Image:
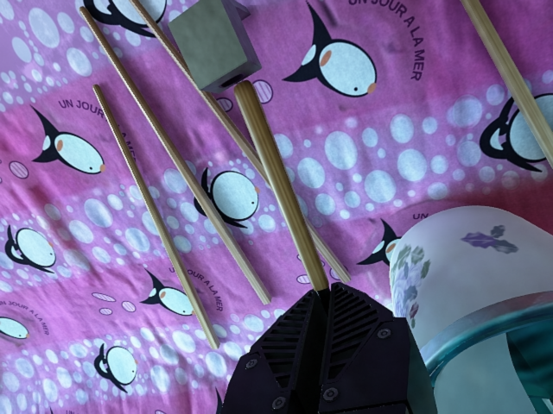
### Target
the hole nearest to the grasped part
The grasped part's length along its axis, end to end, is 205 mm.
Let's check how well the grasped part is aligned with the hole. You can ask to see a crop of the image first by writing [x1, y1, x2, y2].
[170, 60, 270, 160]
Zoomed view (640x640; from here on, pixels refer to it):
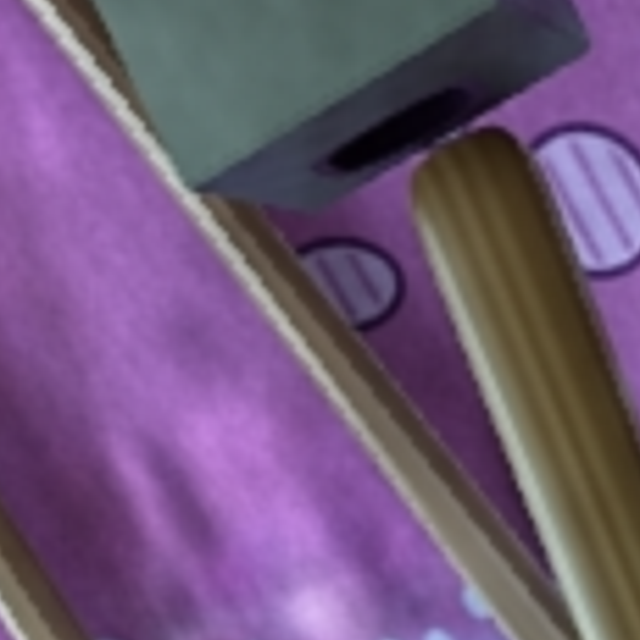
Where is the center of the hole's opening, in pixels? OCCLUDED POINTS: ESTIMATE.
(401, 130)
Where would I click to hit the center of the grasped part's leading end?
(460, 148)
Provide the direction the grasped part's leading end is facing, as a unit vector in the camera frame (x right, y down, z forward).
[-0.37, -0.93, 0.00]
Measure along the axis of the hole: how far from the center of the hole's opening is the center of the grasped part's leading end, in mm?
1.7 mm
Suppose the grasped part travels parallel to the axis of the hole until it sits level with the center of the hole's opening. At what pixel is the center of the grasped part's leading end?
(450, 127)
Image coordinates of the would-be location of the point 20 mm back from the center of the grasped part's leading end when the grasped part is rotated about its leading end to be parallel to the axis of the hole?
(572, 393)
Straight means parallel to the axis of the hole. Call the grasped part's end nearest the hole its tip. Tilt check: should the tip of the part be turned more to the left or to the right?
left
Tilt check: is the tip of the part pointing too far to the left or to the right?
right
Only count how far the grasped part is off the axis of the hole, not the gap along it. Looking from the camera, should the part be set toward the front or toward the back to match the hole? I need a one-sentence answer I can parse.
It should be set toward the front.
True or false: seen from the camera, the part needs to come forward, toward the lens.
True
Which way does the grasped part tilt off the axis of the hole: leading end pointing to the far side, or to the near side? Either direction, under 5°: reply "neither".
Far side
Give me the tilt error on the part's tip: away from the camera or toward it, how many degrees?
Away from the camera, 8°
